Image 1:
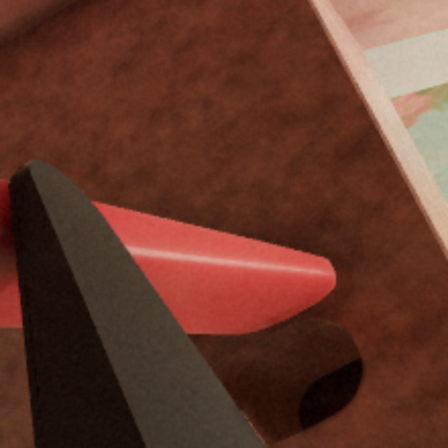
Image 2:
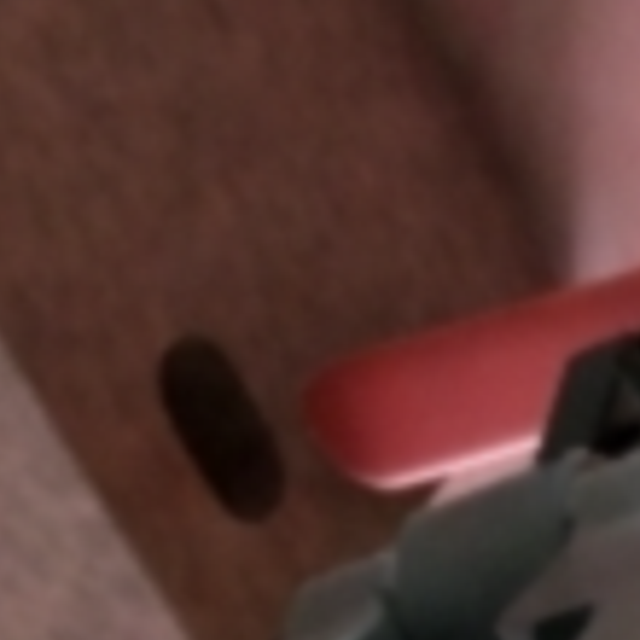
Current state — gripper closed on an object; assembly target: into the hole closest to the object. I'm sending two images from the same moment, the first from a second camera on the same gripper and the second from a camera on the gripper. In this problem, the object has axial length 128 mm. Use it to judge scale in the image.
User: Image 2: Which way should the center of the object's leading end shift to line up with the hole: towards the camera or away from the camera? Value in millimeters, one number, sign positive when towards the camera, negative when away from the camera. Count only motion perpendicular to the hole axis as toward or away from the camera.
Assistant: +9.1

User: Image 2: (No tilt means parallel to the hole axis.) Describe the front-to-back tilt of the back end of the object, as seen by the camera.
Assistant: Leaning toward the camera

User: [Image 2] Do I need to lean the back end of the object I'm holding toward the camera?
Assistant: No.

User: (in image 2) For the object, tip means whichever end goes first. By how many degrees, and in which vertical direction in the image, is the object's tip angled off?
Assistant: 3° down

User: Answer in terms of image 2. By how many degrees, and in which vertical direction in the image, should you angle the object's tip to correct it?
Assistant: 3° up

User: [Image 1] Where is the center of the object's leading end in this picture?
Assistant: x=295, y=298

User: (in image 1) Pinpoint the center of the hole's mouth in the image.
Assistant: x=282, y=383

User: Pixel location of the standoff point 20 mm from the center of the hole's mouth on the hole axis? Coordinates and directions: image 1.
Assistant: x=222, y=368

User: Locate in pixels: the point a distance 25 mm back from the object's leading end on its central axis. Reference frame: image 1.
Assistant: x=208, y=286

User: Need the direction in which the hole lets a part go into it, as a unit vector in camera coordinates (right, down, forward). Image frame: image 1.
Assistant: [0.38, 0.39, 0.84]

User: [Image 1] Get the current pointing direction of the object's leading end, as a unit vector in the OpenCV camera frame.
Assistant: [0.42, 0.30, 0.86]

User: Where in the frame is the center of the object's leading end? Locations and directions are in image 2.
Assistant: x=321, y=437

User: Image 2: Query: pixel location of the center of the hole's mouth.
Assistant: x=223, y=429

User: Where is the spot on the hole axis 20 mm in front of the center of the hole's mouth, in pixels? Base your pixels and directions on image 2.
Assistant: x=387, y=393

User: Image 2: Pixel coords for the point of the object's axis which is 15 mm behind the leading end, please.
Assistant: x=433, y=405

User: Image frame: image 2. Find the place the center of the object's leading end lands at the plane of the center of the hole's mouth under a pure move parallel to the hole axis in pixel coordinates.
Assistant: x=290, y=443

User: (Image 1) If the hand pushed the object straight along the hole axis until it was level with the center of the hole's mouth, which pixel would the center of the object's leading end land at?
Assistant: x=305, y=303

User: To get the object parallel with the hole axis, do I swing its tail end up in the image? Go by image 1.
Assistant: Yes
